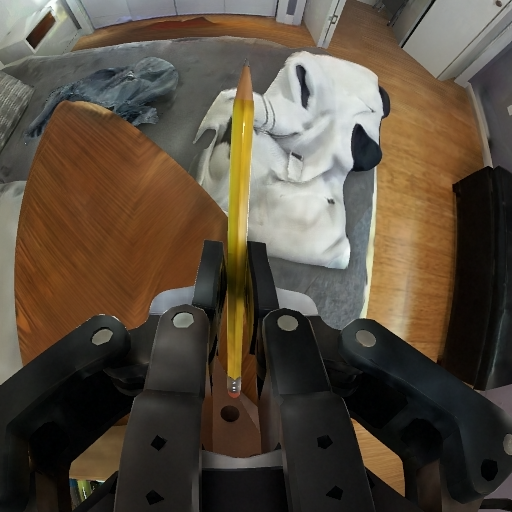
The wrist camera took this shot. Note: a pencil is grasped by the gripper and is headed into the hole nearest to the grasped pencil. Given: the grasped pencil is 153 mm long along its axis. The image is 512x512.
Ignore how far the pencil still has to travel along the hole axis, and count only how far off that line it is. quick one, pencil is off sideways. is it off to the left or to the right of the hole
to the right
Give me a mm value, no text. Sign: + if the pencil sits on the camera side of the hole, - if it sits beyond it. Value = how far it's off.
5.9
